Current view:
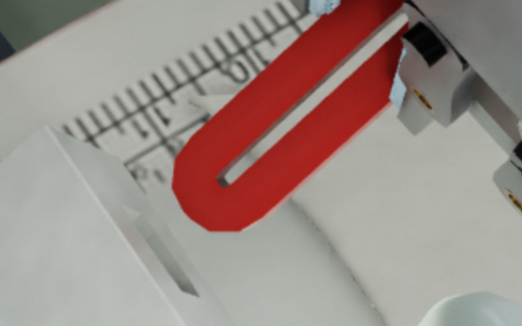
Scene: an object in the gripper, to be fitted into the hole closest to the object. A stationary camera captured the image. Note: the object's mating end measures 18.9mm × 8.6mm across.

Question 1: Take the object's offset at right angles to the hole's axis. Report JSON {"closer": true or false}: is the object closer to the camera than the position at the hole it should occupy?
{"closer": false}

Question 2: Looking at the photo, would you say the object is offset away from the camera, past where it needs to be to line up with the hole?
Yes

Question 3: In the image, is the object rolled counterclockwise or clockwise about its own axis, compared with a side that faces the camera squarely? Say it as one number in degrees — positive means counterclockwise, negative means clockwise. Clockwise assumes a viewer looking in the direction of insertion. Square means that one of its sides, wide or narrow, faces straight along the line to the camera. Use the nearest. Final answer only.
-6

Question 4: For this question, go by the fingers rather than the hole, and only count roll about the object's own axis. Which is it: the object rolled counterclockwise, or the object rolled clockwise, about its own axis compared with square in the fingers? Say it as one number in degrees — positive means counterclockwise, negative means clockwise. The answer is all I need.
0

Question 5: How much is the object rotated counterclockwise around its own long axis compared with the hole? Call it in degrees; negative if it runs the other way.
17

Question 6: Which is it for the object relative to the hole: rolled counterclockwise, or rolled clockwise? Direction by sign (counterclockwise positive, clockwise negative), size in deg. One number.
17

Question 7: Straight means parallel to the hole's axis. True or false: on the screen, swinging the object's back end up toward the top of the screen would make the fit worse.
True

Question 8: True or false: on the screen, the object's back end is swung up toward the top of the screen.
True

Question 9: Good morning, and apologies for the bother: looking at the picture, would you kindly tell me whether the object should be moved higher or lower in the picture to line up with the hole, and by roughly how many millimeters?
Lower, by 1.8 mm

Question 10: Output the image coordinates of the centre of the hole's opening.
[161, 251]

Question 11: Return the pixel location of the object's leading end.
[190, 213]

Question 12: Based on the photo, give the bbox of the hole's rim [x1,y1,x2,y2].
[120, 204, 202, 298]

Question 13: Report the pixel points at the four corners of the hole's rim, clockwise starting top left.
[120, 204], [142, 213], [202, 298], [180, 290]

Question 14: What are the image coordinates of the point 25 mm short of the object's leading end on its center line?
[294, 118]

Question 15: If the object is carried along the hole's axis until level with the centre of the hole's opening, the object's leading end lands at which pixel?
[158, 240]

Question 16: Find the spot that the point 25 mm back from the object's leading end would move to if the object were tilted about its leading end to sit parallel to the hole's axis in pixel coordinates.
[297, 121]
